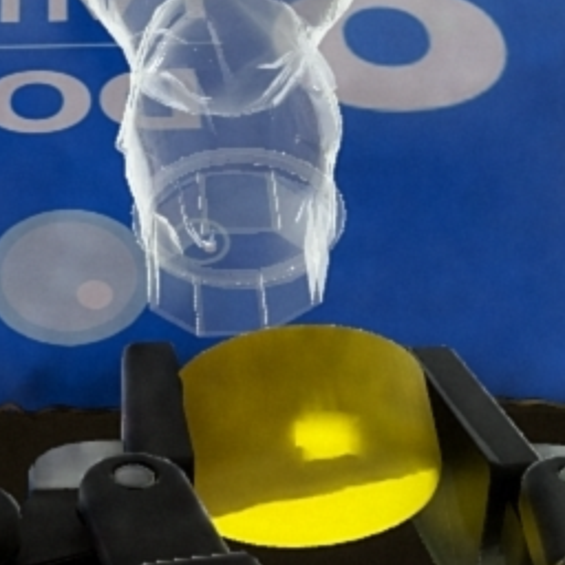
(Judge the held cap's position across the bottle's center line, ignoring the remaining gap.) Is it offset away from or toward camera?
Toward
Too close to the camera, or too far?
Too close.
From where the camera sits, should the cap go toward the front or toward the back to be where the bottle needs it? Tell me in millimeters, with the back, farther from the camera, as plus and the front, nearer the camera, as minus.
+12.2 mm
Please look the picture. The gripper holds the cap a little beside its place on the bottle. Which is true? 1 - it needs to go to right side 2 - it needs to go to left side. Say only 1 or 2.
2
